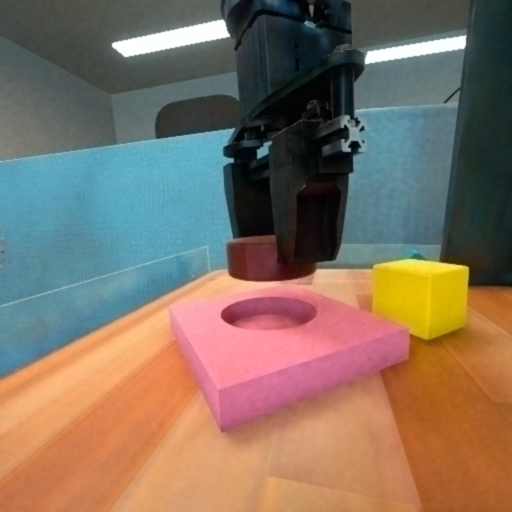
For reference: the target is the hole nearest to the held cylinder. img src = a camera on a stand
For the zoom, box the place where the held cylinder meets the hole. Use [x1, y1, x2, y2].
[170, 200, 340, 370]
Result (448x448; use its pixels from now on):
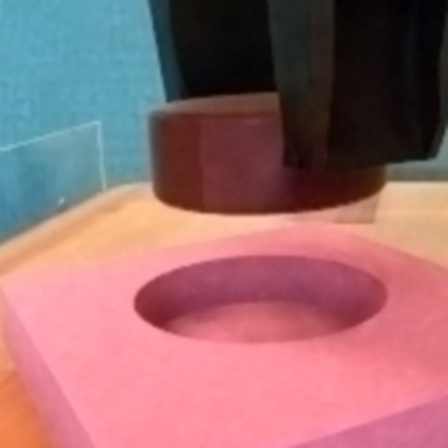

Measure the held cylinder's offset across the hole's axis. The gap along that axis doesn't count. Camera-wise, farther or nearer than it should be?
Farther

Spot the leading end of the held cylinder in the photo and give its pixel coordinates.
(269, 191)

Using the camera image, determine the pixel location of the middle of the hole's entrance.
(259, 292)

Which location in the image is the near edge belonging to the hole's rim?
(260, 343)

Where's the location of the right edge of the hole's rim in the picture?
(386, 288)

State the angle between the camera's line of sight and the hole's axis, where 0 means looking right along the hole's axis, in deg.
70 degrees

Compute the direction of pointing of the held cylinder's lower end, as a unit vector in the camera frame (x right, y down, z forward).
[0.06, 0.99, 0.14]

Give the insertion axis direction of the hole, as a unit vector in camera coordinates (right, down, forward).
[0.05, 0.99, 0.15]

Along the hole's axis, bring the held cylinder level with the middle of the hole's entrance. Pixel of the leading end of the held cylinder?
(272, 277)

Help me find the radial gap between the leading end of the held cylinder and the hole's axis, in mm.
8.0 mm
